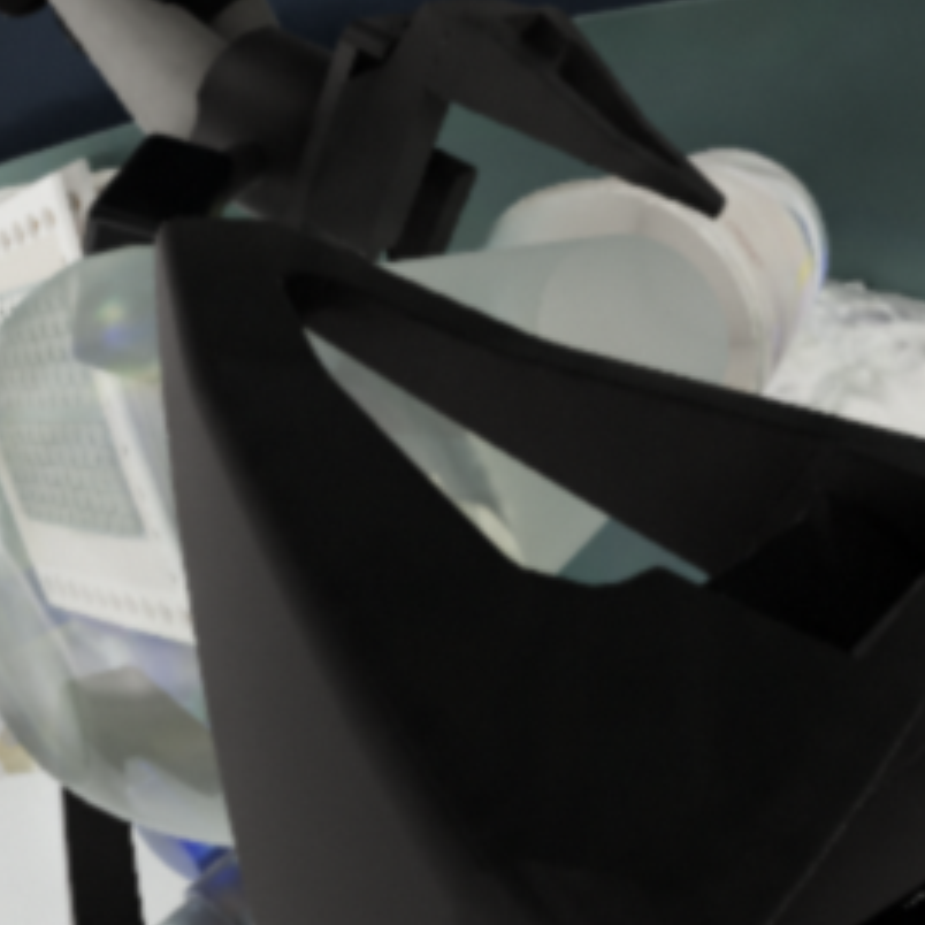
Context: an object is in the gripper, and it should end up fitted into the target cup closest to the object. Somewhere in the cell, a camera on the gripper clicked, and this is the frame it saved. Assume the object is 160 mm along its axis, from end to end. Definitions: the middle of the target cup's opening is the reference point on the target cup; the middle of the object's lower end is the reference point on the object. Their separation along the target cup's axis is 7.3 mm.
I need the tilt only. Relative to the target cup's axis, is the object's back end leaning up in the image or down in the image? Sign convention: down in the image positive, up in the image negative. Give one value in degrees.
-4

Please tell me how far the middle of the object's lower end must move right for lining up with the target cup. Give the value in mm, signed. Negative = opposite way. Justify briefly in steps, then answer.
Leading end at [628, 339], target cup at [600, 348]
Gap along the axis ≈ 7.3 mm
Pushed straight in, it lands at [639, 330]
Its miss has a component of 38.1 px right
Scale that way ≈ 3.65 px/mm
Offset = 38.1 / 3.65 = 10.4 mm
Answer: -10.4

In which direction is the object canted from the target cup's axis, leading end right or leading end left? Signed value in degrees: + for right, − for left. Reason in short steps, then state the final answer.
Leading end at [628, 339]
50 mm back along its center line: [520, 395]
If it were straight, that would be at [531, 415]
The difference has a component of 13.2 px left
At about 4.58 px/mm, that's 13.2 / 4.58 = 2.9 mm
Its back end leans asin(2.9 / 50) = 3° that way, so its leading end points right
Answer: 3

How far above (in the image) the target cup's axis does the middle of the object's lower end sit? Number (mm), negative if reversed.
7.1
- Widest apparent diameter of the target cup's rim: 317 px
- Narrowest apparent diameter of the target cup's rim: 274 px
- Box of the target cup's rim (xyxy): [465, 189, 756, 491]
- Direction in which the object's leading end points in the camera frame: [0.59, -0.21, 0.78]
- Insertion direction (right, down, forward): [0.55, -0.29, 0.79]
